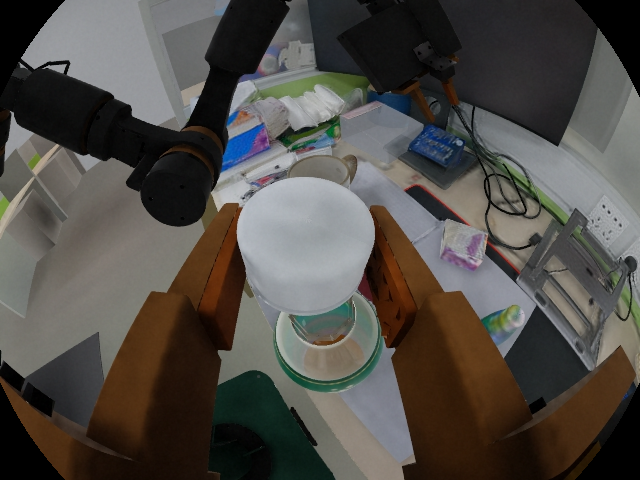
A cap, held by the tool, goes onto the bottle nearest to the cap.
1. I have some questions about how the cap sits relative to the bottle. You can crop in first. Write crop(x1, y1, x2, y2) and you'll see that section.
crop(200, 170, 410, 380)
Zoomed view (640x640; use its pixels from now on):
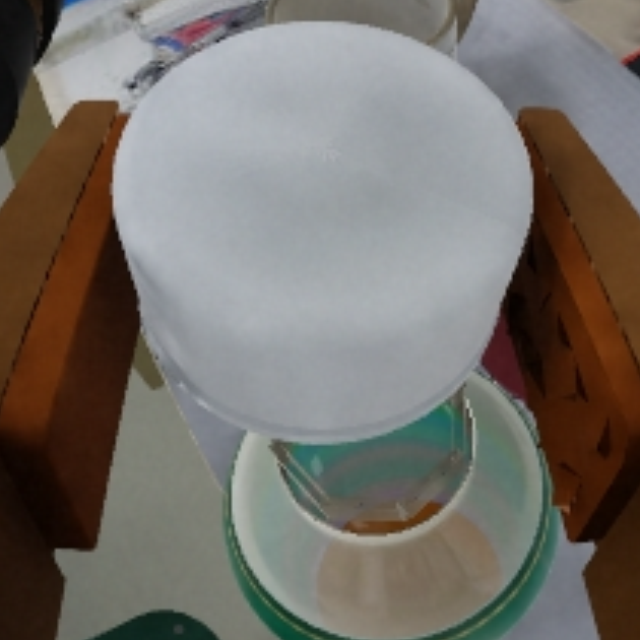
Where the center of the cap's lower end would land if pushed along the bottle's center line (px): [353, 411]

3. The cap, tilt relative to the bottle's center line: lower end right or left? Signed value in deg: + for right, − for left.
-8

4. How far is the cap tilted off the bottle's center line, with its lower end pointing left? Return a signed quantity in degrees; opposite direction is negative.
8

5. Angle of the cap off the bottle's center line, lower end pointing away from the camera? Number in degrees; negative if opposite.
2

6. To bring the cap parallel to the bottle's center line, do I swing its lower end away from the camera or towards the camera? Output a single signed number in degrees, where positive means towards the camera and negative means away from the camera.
2

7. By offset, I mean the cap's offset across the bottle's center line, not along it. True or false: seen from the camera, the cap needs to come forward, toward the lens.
True

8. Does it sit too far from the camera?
Yes.
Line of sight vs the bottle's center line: 21 degrees
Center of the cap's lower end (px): [319, 274]
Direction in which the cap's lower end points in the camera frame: [-0.07, 0.59, 0.80]
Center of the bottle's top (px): [367, 414]
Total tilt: 9 degrees
